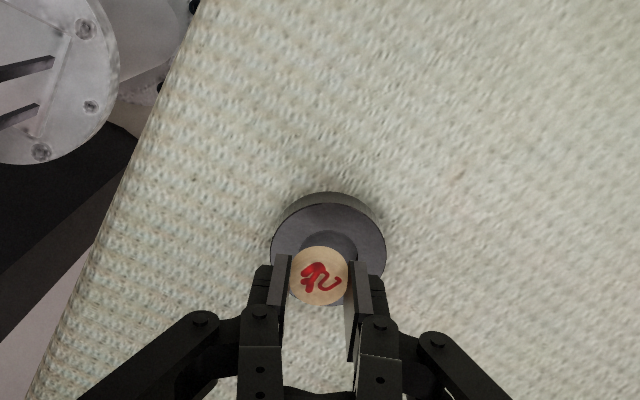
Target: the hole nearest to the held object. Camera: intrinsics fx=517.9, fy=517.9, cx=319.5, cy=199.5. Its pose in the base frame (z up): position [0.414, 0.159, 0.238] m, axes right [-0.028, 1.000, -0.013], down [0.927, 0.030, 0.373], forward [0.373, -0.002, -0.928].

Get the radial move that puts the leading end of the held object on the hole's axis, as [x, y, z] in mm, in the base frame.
[11.1, 4.3, 0.0]
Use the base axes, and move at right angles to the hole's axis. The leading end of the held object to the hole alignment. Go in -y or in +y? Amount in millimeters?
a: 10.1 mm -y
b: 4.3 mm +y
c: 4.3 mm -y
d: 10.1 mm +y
b
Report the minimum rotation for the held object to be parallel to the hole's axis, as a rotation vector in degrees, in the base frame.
[0, -6, 0]
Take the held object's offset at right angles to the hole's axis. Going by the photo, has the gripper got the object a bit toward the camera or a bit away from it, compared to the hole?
A bit toward the camera, 11.1 mm.
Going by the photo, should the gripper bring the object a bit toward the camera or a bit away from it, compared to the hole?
A bit away from the camera, 11.1 mm.
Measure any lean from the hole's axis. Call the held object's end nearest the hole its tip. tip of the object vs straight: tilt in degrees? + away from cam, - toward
-6°
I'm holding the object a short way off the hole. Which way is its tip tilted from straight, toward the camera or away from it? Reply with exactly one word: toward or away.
toward
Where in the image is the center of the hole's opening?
(328, 257)
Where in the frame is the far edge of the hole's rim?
(327, 283)
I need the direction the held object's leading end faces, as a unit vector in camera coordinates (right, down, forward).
[0.01, -0.47, 0.88]
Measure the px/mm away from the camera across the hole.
1.8
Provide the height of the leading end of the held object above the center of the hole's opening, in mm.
30.7 mm
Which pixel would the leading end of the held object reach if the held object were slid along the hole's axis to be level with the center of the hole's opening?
(319, 236)
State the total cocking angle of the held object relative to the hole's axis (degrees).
6°
